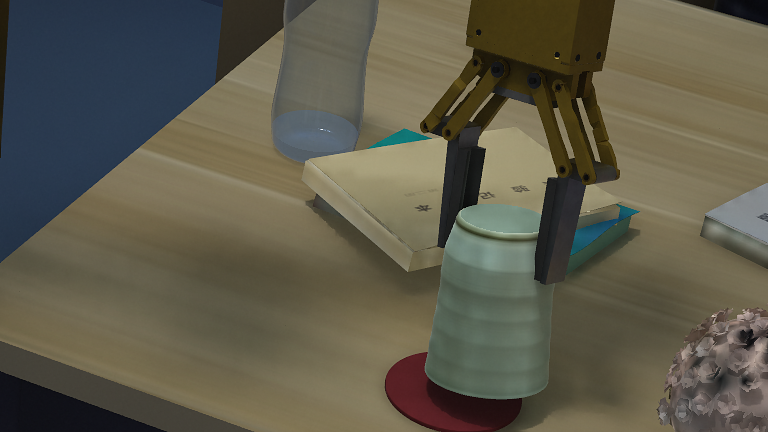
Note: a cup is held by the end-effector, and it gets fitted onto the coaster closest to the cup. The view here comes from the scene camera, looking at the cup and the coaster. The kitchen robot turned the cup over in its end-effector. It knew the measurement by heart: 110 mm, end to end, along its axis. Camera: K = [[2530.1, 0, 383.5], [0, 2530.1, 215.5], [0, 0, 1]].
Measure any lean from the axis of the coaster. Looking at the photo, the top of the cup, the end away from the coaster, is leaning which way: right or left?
left
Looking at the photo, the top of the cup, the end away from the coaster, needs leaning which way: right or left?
right
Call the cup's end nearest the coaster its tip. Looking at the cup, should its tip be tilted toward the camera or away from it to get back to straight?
away
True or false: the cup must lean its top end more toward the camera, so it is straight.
True
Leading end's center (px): (486,375)
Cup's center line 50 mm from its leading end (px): (495,305)
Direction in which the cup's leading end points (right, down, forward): [-0.11, 0.94, 0.32]
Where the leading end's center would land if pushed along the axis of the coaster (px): (483,393)
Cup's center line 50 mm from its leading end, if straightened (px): (497,312)
